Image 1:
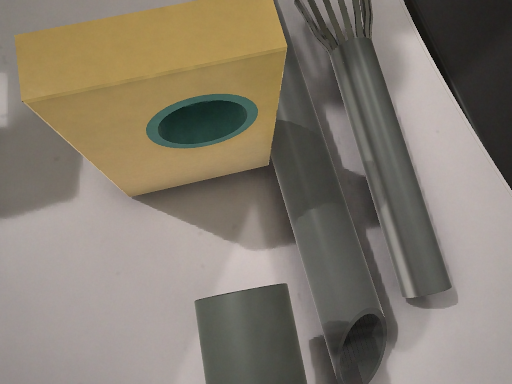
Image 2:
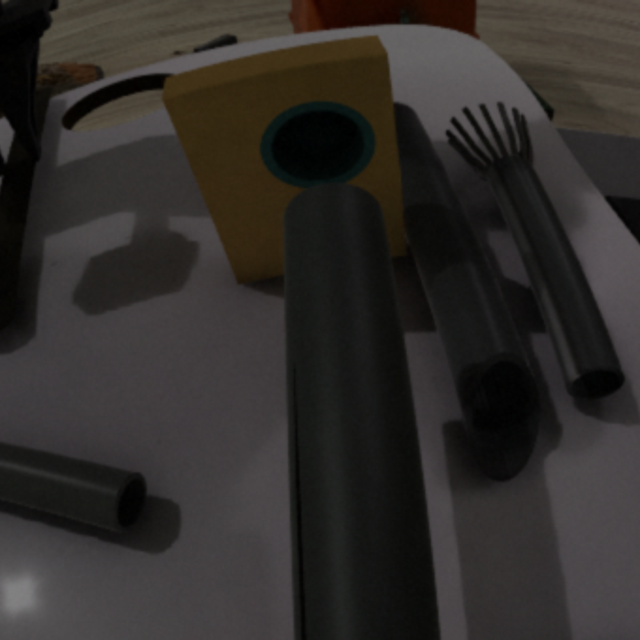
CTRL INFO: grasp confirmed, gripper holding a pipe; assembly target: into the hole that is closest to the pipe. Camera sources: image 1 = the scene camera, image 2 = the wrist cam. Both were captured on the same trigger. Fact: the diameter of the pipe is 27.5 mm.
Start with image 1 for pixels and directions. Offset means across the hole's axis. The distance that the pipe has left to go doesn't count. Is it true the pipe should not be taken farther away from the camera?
No
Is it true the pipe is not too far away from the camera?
Yes
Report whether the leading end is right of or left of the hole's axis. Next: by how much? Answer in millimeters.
0.5 mm left
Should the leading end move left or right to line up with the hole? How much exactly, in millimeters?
0.5 mm right
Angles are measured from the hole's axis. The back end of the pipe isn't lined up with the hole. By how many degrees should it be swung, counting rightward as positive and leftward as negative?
+3°
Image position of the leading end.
[241, 291]
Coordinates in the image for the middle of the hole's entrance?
[203, 124]
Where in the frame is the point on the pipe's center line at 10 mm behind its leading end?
[247, 327]
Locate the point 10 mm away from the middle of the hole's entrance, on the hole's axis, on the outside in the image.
[209, 150]
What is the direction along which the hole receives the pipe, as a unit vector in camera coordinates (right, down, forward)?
[-0.24, -0.94, 0.25]
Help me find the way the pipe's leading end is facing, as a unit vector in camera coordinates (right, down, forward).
[-0.18, -0.95, 0.26]
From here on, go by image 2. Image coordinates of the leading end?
[333, 219]
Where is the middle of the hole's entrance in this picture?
[318, 146]
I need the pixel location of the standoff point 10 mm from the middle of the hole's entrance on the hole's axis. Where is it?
[321, 159]
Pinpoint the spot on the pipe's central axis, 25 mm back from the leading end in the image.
[338, 274]
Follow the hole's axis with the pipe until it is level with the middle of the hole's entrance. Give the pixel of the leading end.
[313, 130]
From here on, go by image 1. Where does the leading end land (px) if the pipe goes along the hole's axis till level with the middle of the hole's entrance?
[199, 114]
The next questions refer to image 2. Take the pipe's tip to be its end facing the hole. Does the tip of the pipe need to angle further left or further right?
Further left
